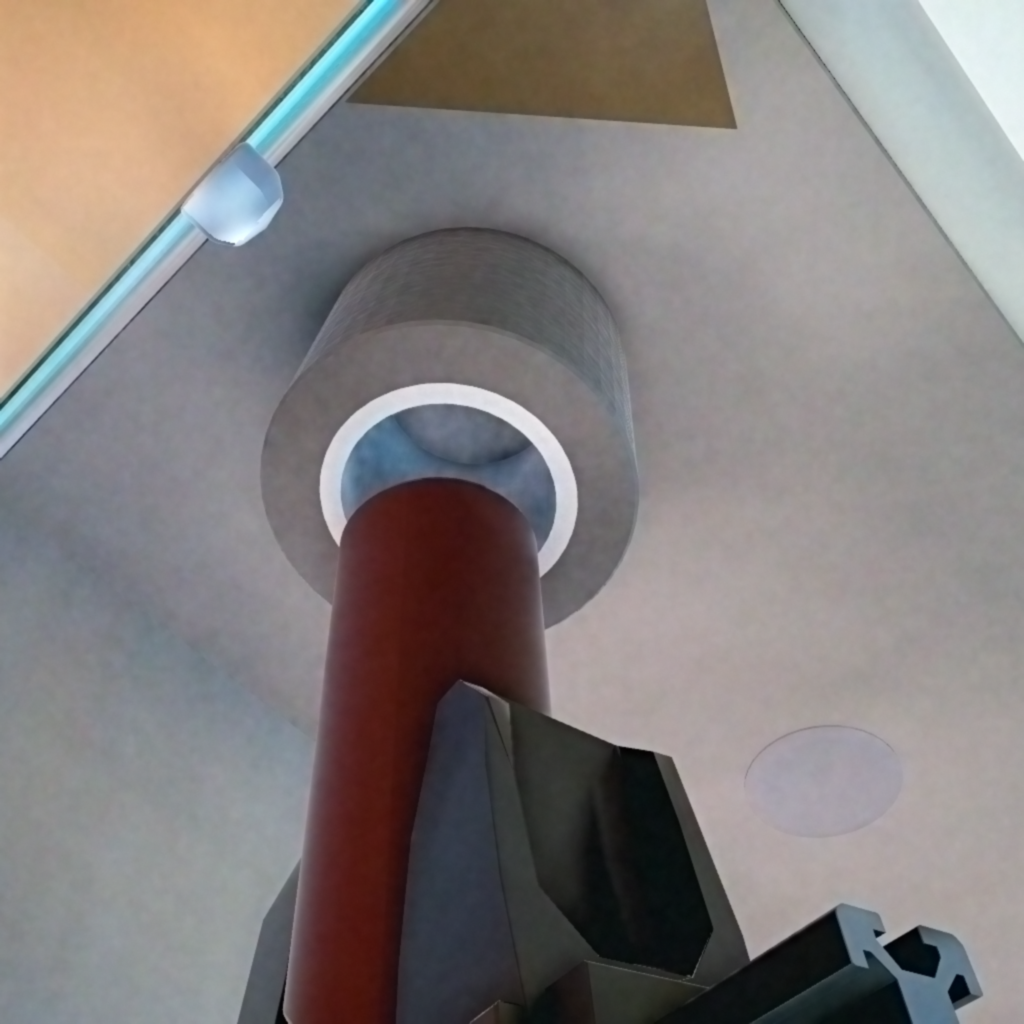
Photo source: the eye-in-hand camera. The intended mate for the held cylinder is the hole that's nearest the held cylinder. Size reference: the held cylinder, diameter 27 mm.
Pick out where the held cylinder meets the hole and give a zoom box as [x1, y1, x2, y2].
[220, 330, 700, 810]
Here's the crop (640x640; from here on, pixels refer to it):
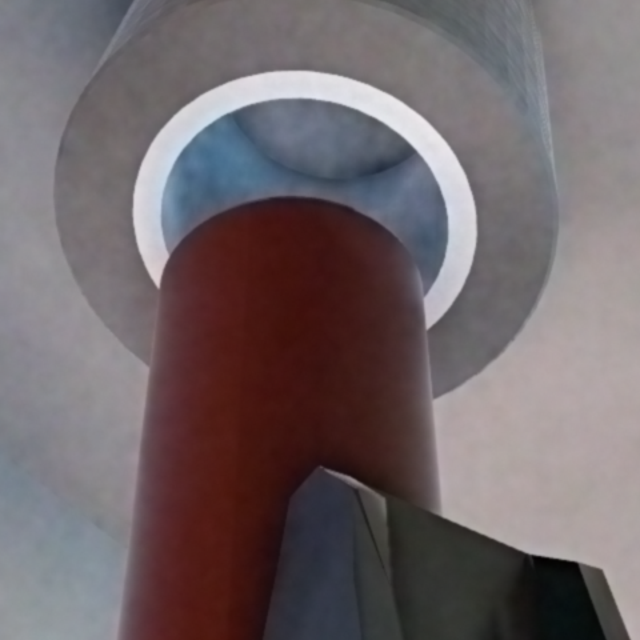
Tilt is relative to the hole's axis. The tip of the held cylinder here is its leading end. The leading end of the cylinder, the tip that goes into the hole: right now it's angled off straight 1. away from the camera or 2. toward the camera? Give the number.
2
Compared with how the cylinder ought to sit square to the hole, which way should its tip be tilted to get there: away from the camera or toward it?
Away from the camera
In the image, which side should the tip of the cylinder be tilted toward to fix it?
Right
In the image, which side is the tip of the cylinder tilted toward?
Left
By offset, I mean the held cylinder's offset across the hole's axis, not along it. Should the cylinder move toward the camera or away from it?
toward
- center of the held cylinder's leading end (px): (291, 294)
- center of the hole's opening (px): (304, 228)
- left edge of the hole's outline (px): (161, 199)
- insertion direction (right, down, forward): [0.05, -0.52, 0.85]
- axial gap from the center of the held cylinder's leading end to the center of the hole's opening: 6.9 mm
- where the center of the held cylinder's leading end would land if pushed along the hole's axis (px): (299, 258)
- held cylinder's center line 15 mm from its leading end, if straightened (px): (274, 382)
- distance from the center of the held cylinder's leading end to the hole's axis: 3.8 mm
